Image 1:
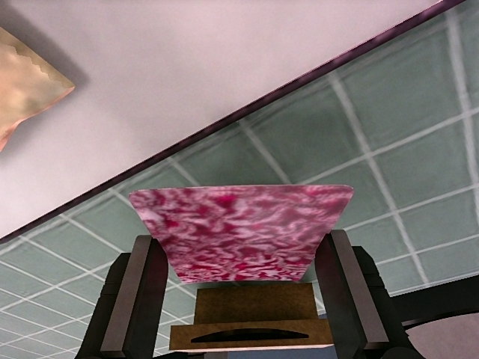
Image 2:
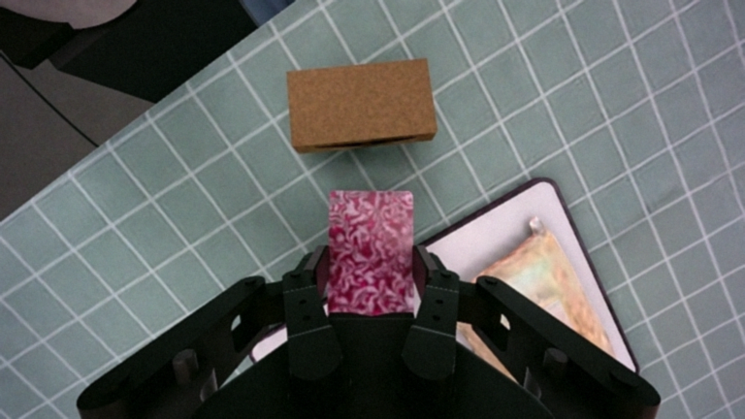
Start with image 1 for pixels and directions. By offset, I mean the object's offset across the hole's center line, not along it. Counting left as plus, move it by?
-1.1 mm

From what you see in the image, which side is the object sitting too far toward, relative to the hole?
The left

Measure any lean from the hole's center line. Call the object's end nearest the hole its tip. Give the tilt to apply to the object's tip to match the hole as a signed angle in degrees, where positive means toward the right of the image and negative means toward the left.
+6.4°

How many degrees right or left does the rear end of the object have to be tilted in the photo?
6.4° left.

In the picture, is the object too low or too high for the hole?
It's too high in the picture.

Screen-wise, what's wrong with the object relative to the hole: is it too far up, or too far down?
It's too far up on the screen.

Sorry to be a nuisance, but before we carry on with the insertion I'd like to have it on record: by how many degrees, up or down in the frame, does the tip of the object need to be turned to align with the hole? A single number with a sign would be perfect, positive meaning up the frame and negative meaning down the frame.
+2.2°

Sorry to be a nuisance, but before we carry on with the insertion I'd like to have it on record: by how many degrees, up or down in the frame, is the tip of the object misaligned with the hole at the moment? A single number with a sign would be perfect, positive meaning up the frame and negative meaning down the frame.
-2.2°
